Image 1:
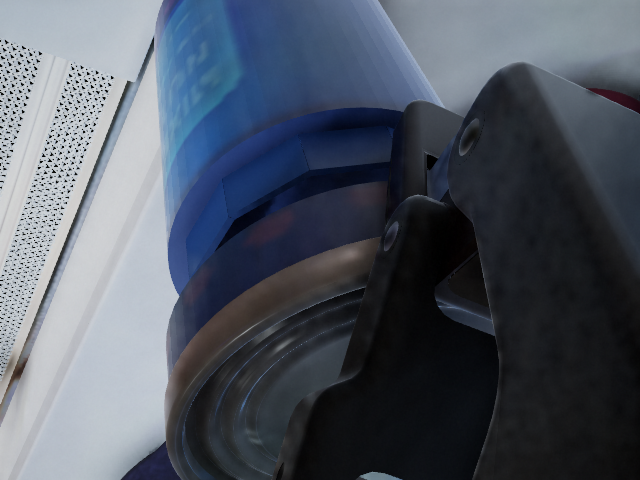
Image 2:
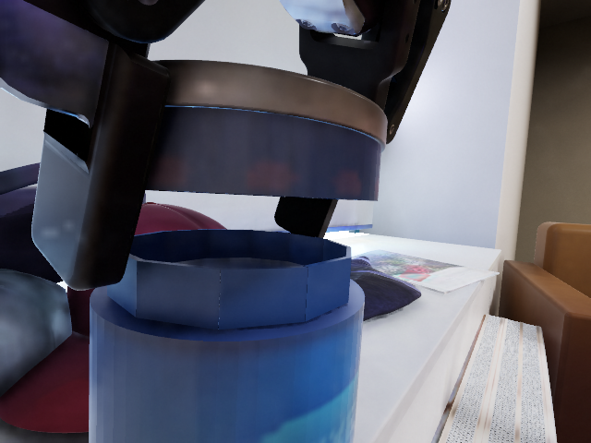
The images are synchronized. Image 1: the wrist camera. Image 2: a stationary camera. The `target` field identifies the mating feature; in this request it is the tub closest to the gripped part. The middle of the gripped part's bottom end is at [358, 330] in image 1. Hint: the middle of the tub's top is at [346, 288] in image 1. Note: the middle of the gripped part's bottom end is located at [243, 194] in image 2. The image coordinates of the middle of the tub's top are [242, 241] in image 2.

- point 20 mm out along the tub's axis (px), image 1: [371, 364]
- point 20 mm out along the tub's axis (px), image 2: [244, 173]
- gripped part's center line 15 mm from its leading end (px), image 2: [245, 140]
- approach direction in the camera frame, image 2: [-0.05, 1.00, 0.08]
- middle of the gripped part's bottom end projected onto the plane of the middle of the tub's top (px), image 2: [241, 243]
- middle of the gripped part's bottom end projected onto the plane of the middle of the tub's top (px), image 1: [342, 279]
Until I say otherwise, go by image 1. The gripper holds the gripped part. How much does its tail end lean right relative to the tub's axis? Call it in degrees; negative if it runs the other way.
0.2
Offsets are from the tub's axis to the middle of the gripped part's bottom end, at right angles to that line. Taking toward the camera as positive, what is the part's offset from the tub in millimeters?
3.1 mm
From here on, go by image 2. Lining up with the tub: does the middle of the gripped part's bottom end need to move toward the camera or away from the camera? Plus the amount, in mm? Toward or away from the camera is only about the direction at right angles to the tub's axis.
away, 3.1 mm
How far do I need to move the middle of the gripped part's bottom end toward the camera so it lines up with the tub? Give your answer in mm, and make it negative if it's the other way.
-3.1
